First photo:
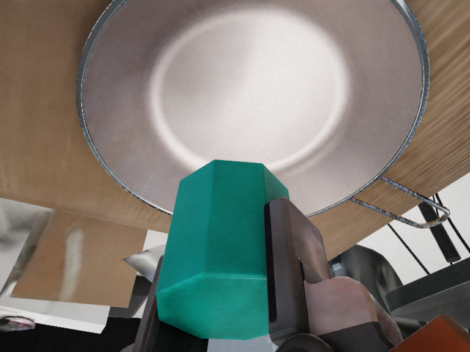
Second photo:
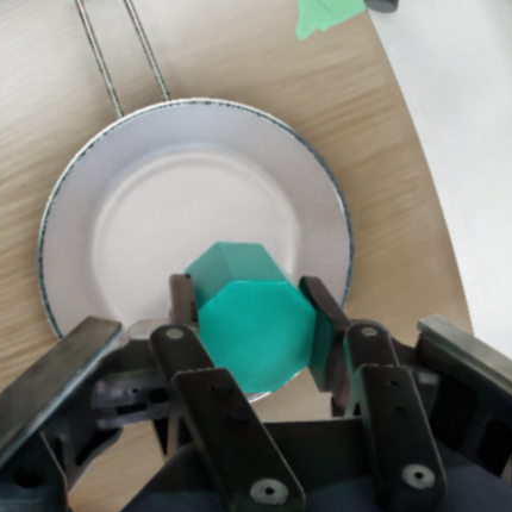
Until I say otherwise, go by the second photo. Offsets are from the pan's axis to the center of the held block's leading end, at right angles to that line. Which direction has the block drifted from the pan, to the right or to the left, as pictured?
It has drifted to the right.

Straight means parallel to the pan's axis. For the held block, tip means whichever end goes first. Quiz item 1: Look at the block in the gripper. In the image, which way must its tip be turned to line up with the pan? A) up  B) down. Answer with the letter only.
B

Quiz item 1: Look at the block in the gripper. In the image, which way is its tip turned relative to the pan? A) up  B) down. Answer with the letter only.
A

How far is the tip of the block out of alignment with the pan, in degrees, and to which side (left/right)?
3 degrees, right

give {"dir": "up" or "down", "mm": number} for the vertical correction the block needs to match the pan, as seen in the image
{"dir": "up", "mm": 3.5}

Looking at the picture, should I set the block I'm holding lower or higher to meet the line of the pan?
higher

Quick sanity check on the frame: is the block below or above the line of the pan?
Below
